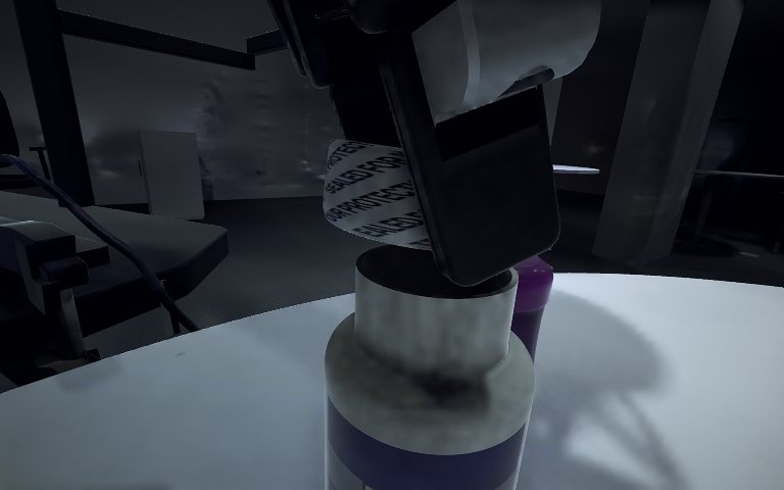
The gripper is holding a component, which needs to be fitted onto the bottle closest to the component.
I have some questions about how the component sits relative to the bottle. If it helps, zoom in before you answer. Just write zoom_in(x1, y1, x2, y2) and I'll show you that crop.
zoom_in(230, 70, 600, 440)
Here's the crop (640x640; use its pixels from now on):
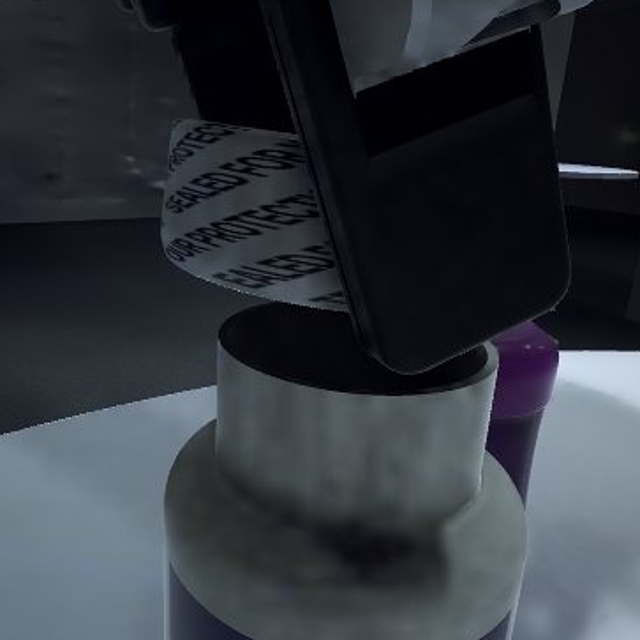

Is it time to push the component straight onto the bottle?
No. Tilt the component's upper end 6 deg to the left, pivoting on its bottom. Move the component 6 mm to the right and 7 mm nearer to the camera. Then push it straight on.
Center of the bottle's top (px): x=354, y=336
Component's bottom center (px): x=312, y=269
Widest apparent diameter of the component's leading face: 308 px
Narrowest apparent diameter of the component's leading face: 64 px
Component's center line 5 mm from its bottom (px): x=318, y=231
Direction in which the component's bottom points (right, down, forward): [-0.15, 0.95, 0.26]
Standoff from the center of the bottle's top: 6 mm
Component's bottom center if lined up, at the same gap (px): x=359, y=285
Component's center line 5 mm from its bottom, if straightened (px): x=315, y=231
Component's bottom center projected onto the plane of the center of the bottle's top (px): x=309, y=316
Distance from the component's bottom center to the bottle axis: 9 mm
